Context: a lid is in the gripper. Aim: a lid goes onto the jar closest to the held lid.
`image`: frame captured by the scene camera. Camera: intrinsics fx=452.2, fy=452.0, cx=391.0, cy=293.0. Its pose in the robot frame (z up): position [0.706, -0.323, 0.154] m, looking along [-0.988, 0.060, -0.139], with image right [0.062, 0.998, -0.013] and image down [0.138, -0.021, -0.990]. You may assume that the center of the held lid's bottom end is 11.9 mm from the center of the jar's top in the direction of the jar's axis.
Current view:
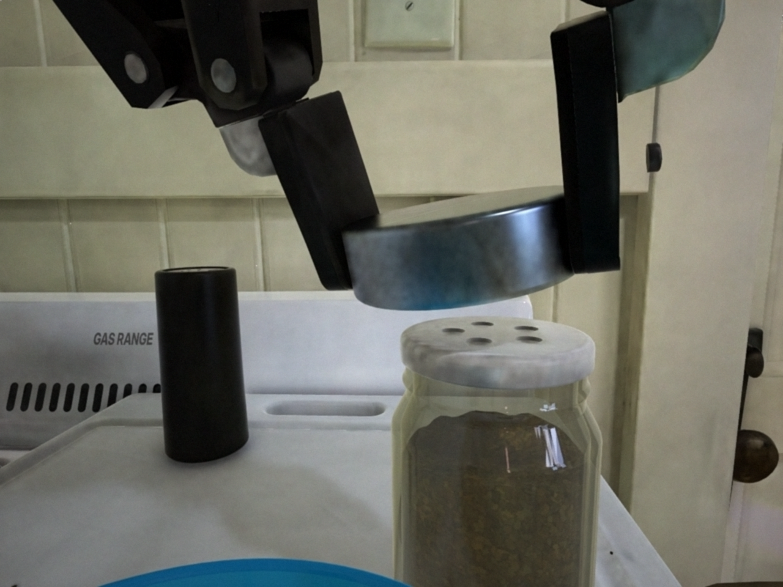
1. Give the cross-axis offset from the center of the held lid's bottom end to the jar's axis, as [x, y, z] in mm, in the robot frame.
[-0.3, 6.3, 0.0]

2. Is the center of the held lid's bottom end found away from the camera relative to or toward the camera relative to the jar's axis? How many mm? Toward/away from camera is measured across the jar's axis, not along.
toward, 1.9 mm

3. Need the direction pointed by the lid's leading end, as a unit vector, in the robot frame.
[-0.10, 0.17, -0.98]

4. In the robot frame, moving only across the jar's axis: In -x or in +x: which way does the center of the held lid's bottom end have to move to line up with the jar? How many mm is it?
-x, 0.3 mm

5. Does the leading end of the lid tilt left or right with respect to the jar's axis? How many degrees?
right, 8.2°

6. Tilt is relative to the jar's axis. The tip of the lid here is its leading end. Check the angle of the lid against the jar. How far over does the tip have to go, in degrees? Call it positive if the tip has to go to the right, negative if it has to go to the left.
-8.2°

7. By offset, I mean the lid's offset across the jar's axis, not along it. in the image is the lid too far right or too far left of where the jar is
too far left

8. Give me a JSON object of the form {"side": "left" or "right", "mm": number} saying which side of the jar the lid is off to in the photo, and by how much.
{"side": "left", "mm": 6.0}

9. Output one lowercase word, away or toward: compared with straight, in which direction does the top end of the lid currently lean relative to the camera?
toward

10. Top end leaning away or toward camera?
toward
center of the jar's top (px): (493, 332)
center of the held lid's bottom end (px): (463, 275)
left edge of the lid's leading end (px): (358, 289)
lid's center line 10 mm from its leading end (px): (456, 226)
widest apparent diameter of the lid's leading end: 230 px
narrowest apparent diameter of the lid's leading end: 54 px
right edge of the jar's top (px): (593, 335)
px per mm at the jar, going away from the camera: 1.1
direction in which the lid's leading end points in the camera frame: [0.18, 0.95, 0.24]
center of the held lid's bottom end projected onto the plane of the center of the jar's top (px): (463, 333)
